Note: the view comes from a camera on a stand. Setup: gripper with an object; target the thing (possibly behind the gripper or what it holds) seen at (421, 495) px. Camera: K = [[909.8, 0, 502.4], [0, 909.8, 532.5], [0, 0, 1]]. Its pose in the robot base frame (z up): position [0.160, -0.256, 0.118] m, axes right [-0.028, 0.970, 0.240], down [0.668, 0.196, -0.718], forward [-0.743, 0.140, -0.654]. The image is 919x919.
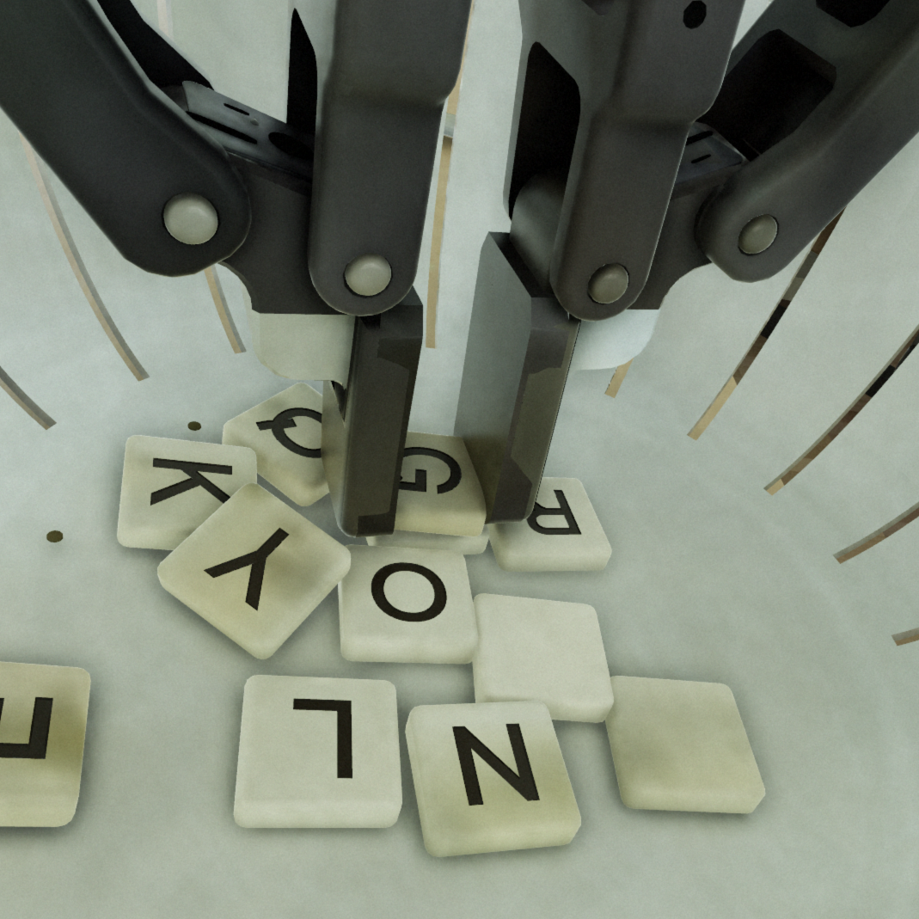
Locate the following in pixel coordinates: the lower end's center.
[421, 491]

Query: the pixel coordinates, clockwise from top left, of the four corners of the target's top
[350, 458], [460, 456], [494, 534], [376, 540]

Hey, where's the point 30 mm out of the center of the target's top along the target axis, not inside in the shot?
[460, 333]

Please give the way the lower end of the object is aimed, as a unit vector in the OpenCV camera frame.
[-0.19, 0.69, 0.70]

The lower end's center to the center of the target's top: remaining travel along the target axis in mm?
1.3 mm

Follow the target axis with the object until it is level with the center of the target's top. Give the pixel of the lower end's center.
[419, 497]

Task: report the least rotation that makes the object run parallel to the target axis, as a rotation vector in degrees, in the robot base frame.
[-3, -3, 0]

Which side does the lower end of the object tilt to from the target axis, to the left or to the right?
right

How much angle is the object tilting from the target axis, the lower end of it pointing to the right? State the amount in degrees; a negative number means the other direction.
3

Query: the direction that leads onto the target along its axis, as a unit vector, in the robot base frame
[0.00, 0.00, -1.00]

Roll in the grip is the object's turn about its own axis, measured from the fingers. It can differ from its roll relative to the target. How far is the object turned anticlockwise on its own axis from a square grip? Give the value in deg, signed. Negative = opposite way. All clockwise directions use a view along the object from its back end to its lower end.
-13

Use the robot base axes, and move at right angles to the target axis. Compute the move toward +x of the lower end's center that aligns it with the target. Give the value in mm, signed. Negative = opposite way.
-0.5

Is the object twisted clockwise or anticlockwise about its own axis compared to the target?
clockwise

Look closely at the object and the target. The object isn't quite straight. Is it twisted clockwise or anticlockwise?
clockwise

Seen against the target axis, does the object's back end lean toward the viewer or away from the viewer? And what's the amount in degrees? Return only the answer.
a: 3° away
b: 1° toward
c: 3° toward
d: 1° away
c

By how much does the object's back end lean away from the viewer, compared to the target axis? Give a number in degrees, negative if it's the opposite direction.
-3

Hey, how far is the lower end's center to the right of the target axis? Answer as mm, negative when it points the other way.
-0.2

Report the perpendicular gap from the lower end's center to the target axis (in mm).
0.5
